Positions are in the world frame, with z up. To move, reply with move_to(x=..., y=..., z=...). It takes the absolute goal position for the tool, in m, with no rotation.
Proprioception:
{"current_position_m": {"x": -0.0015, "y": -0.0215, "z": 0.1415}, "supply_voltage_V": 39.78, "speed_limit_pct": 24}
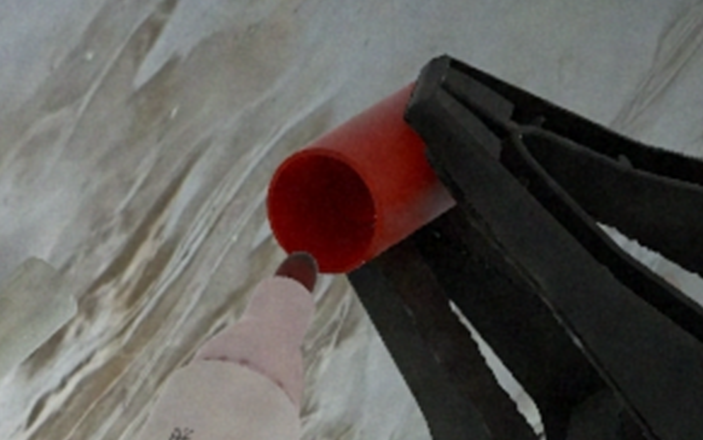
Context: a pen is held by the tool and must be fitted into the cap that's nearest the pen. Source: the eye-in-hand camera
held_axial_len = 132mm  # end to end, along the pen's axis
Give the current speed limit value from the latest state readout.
24%
